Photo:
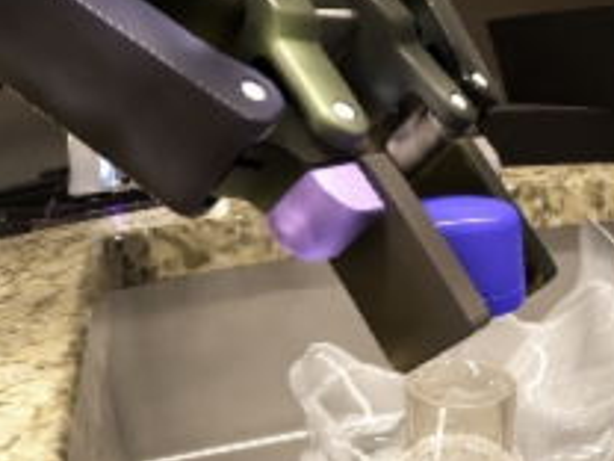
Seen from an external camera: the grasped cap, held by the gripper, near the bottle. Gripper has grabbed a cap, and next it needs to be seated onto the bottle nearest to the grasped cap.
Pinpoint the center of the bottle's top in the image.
x=460, y=381
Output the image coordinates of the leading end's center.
x=453, y=299
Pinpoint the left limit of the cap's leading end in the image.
x=383, y=301
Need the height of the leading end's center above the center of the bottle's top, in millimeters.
18.3
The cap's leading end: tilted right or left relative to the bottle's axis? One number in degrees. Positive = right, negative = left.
+2
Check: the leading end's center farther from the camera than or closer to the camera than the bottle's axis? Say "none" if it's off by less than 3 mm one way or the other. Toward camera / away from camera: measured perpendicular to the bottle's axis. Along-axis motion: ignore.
none
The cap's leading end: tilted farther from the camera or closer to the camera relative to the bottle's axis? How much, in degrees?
1° closer
